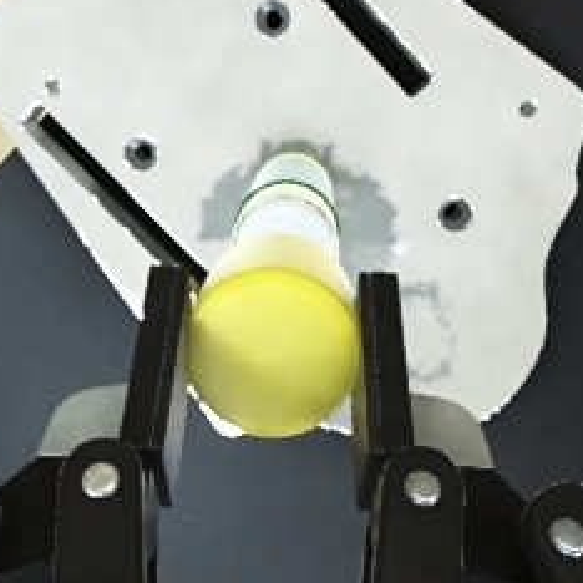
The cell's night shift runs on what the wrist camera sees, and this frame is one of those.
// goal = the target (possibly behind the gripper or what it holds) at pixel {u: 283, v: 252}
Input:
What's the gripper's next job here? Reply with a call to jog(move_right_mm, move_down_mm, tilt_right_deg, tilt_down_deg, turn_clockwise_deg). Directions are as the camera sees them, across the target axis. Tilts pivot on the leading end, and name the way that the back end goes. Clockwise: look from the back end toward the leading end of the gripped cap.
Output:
jog(0.4, -5.0, 0, 0, 0)

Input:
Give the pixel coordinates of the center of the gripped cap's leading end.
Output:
(277, 307)

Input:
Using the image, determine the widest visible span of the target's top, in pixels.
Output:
101 px

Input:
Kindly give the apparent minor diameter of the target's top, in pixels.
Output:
97 px

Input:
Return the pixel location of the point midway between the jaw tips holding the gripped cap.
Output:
(273, 292)

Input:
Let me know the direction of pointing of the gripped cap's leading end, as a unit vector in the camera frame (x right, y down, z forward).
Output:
[0.03, -0.24, 0.97]

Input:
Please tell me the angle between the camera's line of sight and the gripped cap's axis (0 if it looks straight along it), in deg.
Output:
16.9 degrees

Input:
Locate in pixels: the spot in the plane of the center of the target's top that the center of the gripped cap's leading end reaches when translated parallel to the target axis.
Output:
(282, 272)

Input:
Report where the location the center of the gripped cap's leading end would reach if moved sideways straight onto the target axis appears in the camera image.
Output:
(279, 283)
